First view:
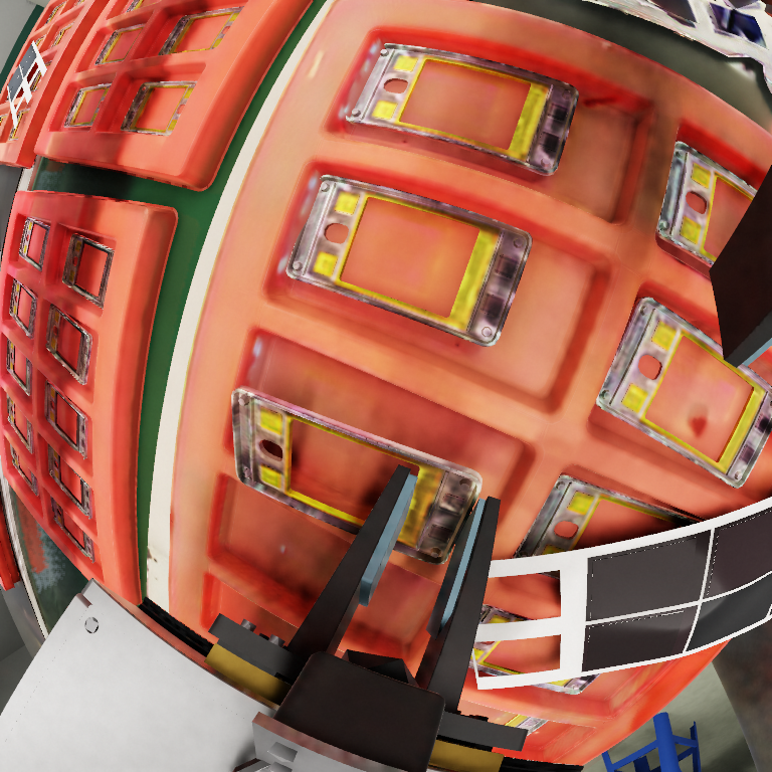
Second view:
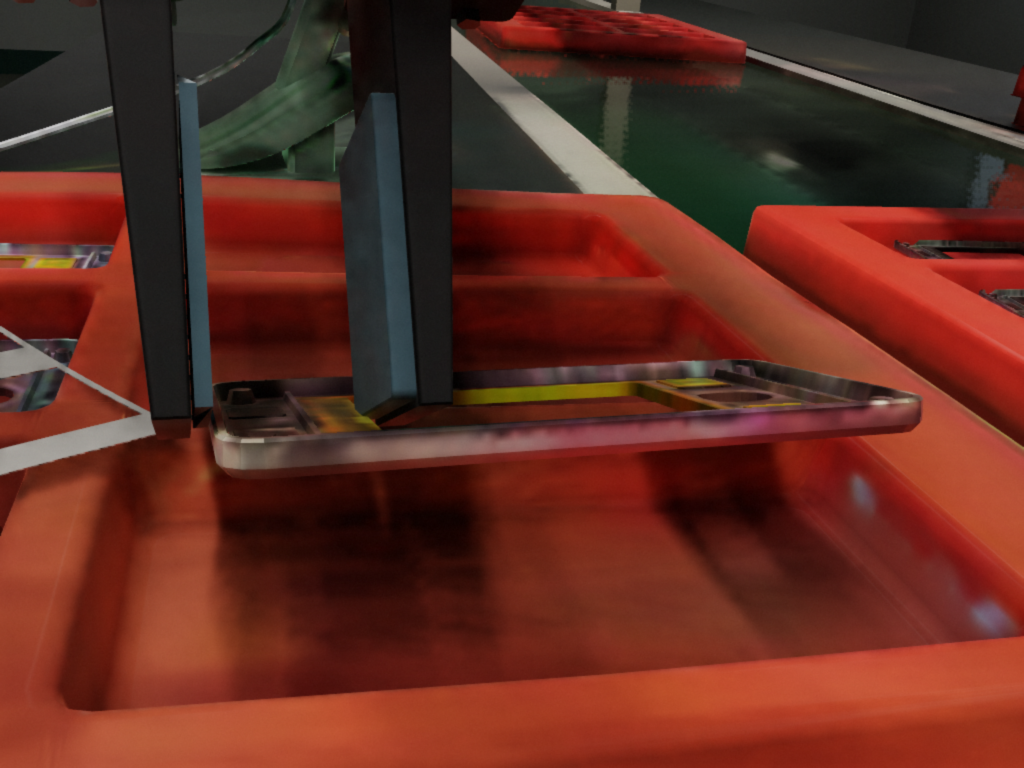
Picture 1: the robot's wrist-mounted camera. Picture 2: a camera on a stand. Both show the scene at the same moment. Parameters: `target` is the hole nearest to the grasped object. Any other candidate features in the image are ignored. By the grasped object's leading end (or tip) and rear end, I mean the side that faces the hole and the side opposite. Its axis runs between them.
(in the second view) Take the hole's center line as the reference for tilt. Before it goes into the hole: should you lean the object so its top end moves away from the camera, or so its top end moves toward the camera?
toward

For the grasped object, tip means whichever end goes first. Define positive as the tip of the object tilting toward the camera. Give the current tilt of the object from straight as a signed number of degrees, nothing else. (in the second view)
15

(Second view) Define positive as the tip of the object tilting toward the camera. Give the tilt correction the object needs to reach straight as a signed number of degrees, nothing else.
-15

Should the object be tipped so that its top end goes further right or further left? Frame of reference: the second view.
right

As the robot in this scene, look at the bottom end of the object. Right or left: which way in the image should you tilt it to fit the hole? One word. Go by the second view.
left

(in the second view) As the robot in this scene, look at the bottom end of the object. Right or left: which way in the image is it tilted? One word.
right

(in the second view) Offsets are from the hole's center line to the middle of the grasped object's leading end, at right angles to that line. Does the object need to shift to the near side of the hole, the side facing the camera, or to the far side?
near
